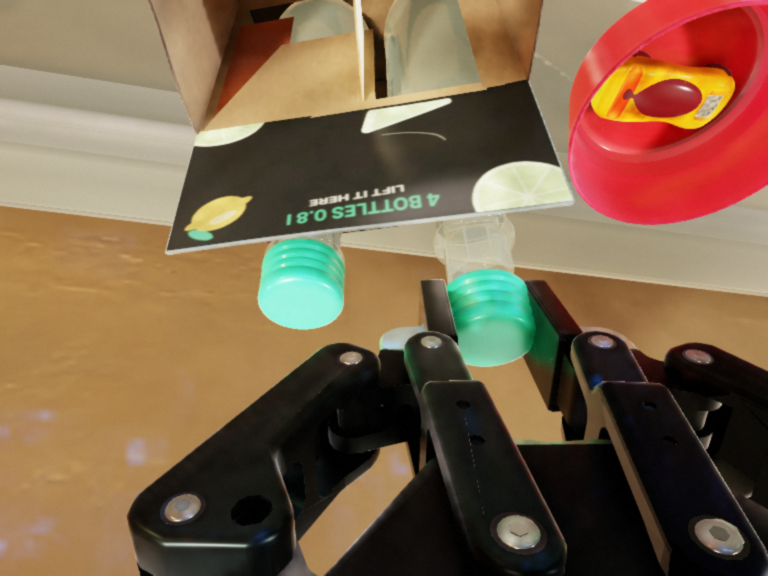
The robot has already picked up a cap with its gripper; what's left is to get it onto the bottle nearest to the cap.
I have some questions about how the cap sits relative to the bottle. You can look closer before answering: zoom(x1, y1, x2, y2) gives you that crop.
zoom(420, 230, 580, 390)
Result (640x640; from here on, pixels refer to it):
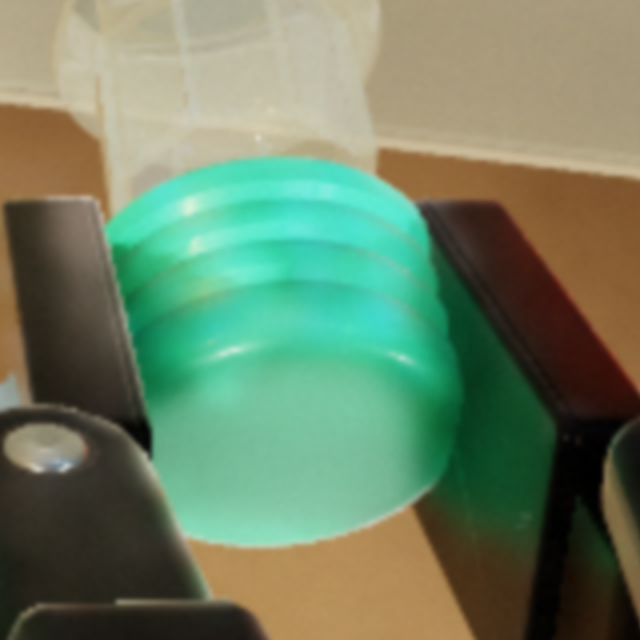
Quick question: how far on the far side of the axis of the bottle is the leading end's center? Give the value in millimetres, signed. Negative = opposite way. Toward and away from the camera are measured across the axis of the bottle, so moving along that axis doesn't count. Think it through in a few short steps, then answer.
Leading end at (253, 267), bottle at (243, 198)
Gap along the axis ≈ 3.8 mm
Pushed straight on, it lands at (245, 227)
Its miss has a component of 29.4 px to the far side
Scale that way ≈ 8.6 px/mm
Offset = 29.4 / 8.6 = 3.4 mm
Final answer: +3.4
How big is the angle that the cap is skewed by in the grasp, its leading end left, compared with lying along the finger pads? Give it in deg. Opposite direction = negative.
+1
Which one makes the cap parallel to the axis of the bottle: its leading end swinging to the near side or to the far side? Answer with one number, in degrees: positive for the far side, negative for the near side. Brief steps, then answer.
If it were straight, the cap would be seen about 52° from end-on
It's seen about 51° from end-on
Its rear end leans 52 - 51 = 1° to the near side, so its leading end points to the far side
Final answer: -1
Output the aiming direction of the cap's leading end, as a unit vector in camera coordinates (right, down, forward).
[-0.01, -0.76, 0.65]
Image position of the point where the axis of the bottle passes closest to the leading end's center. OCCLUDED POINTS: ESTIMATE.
(250, 238)
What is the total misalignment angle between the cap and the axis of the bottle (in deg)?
1°
